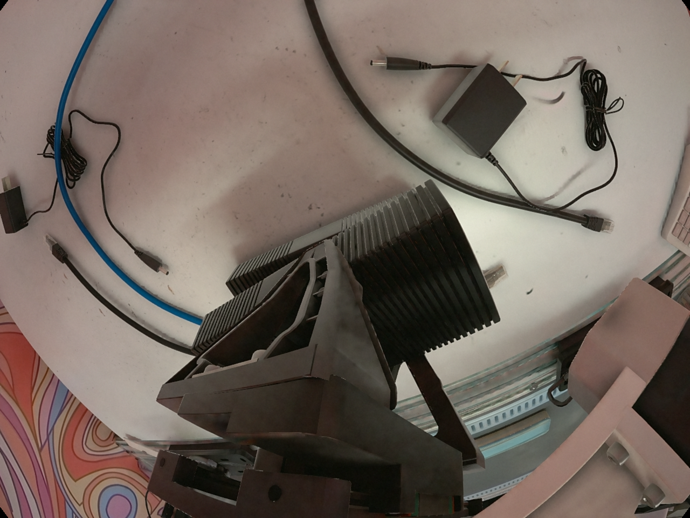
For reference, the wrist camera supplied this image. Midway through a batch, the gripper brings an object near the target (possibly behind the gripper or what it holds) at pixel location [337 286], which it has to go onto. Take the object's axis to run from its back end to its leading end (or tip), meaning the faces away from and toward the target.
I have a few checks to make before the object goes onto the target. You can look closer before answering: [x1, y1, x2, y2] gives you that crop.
[110, 10, 510, 410]
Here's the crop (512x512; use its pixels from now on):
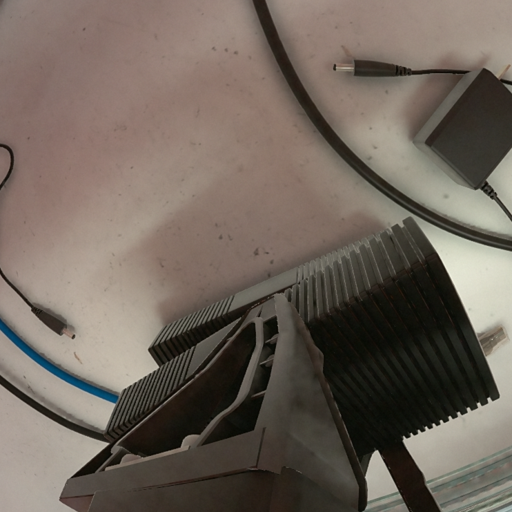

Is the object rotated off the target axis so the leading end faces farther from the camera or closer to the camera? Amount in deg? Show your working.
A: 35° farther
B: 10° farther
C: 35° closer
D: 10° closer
Leading end at (288, 375)
10 mm back along its center line: (287, 393)
If it were straight, that would be at (287, 390)
The difference has a component of 3.6 px farther from the camera
At about 2.11 px/mm, that's 3.6 / 2.11 = 1.7 mm
Its back end leans asin(1.7 / 10) = 10° that way, so its leading end points closer to the camera
Answer: D

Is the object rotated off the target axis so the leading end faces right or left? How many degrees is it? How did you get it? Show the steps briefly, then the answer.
Leading end at (288, 375)
10 mm back along its center line: (287, 393)
If it were straight, that would be at (287, 390)
The difference has a component of 0.5 px right
At about 2.66 px/mm, that's 0.5 / 2.66 = 0.2 mm
Its back end leans asin(0.2 / 10) = 1° that way, so its leading end points left
Answer: 1° left

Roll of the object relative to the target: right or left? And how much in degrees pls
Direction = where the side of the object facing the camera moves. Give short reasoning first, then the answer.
Across its leading end, its midline runs from (173, 429) to (451, 291)
Matched to the target, that would run from (156, 415) to (459, 315)
So it's rolled about 10° left
Answer: 10° left

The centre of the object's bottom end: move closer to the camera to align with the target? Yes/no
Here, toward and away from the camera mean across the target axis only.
No

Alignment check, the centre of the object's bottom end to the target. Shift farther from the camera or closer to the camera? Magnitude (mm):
13.6 mm farther
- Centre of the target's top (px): (290, 354)
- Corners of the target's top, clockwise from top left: (145, 349), (401, 238), (439, 355), (210, 436)
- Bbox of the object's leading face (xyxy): [121, 213, 477, 462]
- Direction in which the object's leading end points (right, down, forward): [0.01, -0.59, 0.81]
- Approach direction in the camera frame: [0.02, -0.44, 0.90]
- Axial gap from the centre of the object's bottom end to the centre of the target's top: 38.4 mm
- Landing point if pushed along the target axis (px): (291, 330)
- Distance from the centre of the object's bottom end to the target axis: 13.6 mm
